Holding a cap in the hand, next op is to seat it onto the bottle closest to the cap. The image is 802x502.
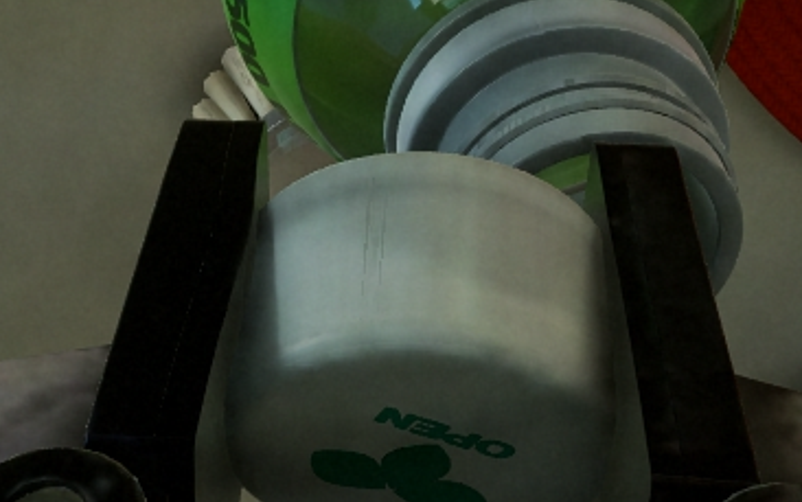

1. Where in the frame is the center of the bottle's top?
[598, 253]
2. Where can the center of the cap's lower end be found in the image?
[424, 267]
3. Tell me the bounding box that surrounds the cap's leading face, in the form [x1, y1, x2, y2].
[237, 143, 611, 371]
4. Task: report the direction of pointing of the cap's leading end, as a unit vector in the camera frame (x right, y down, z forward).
[0.05, -0.72, 0.69]
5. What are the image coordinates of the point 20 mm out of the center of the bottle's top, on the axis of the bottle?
[659, 424]
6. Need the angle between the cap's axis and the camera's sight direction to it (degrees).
53
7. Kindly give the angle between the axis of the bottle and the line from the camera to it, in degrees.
42
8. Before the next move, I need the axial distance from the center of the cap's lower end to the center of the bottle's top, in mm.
5.8
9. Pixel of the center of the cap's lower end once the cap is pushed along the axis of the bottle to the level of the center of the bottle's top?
[415, 223]
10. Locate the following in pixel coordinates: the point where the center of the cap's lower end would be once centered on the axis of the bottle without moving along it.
[614, 297]
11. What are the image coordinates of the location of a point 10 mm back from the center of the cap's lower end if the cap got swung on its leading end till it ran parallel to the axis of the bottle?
[440, 354]
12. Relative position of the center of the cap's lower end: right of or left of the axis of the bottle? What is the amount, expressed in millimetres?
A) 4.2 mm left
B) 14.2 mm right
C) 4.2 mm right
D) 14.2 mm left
D
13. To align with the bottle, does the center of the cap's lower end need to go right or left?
Right
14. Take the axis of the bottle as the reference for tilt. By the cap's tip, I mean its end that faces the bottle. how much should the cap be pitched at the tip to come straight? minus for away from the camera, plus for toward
-11°
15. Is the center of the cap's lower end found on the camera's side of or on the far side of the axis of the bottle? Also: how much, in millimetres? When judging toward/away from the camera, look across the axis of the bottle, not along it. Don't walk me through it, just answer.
8.3 mm to the camera's side
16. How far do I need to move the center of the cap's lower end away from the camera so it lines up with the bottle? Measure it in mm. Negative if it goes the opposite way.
8.3
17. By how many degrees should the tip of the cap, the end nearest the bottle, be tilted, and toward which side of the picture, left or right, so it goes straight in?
11° to the left
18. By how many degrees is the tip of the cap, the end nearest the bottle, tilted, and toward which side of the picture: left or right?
11° to the right
